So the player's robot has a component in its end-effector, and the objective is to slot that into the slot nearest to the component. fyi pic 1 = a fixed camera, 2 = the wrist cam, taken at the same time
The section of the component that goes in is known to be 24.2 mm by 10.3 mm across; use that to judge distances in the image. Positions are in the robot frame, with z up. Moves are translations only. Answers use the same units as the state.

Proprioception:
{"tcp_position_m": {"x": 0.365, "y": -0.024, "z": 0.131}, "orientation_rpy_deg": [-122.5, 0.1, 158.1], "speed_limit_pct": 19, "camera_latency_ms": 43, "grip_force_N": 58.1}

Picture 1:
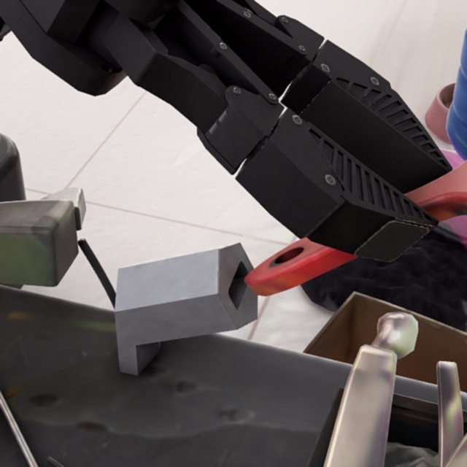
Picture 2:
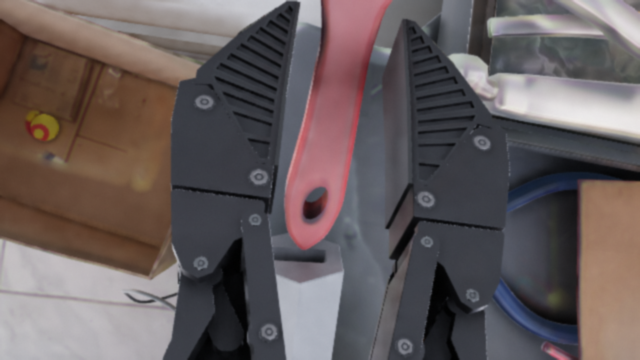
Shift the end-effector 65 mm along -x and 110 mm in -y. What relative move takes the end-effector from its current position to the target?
{"x": -0.065, "y": -0.110, "z": 0.000}
